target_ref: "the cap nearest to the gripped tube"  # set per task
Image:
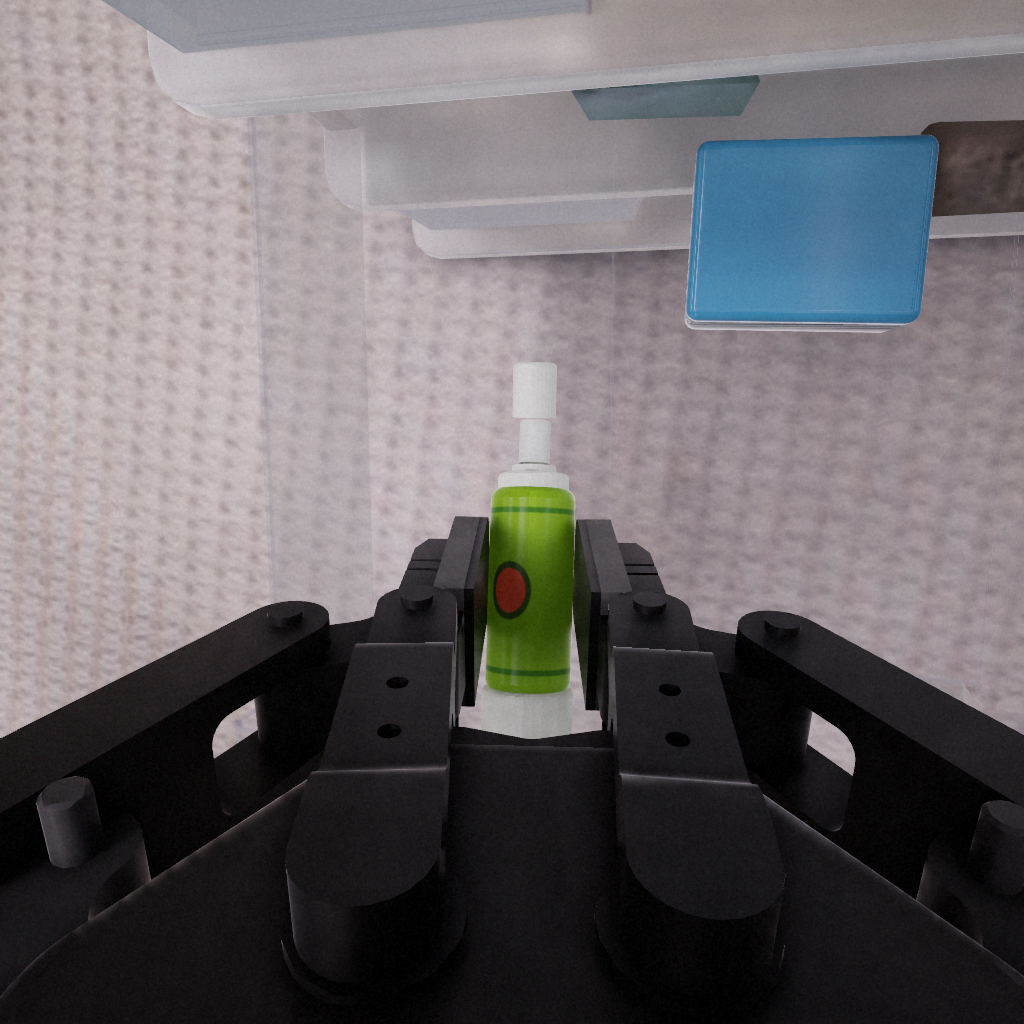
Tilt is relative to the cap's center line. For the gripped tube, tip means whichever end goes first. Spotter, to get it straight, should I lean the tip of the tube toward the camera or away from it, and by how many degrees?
Toward the camera, 11°
